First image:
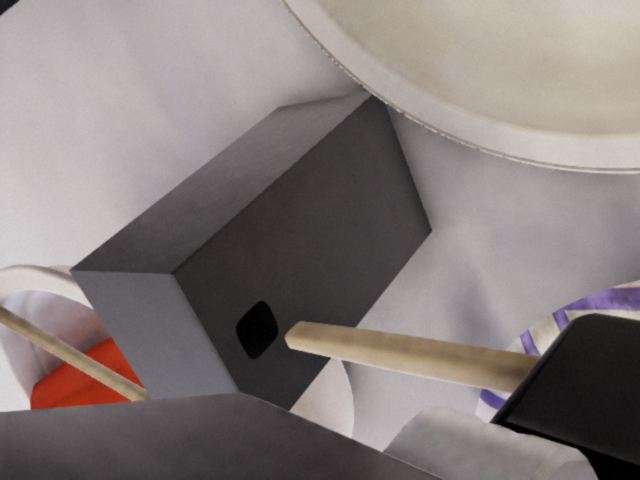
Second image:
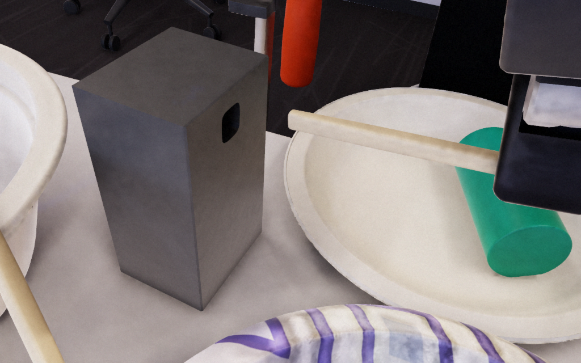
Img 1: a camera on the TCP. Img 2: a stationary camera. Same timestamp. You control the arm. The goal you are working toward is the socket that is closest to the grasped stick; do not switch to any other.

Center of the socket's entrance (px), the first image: (257, 329)
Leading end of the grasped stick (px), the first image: (294, 334)
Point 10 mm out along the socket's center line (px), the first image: (293, 333)
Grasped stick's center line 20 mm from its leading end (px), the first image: (374, 348)
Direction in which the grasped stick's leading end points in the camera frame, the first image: [-0.68, -0.02, 0.73]
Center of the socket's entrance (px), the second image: (231, 123)
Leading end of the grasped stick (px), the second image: (290, 118)
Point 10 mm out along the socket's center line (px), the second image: (261, 133)
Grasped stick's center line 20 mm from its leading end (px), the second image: (359, 134)
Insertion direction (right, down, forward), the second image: [-0.89, -0.34, 0.29]
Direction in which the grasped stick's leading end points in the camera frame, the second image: [-0.91, -0.24, 0.33]
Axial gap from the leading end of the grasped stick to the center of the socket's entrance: 16.3 mm
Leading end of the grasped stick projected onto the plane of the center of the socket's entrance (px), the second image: (238, 101)
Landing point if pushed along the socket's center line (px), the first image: (234, 328)

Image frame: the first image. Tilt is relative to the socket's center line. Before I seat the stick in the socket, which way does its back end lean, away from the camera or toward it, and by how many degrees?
Toward the camera, by 6 degrees.

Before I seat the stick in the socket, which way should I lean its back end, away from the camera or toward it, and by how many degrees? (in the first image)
Away from the camera, by 6 degrees.

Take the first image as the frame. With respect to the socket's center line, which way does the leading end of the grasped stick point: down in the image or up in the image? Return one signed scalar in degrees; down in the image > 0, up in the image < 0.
-2

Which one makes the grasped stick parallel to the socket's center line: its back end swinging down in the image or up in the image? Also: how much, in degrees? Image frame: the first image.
2° up

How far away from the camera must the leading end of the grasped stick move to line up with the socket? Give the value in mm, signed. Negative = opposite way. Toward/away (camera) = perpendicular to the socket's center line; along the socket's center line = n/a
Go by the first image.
+6.5

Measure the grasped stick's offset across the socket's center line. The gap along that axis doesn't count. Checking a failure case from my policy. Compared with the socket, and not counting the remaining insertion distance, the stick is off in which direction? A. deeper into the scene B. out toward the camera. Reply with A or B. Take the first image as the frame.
B

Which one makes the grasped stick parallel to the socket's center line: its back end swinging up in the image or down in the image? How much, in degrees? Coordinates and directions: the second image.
6° down
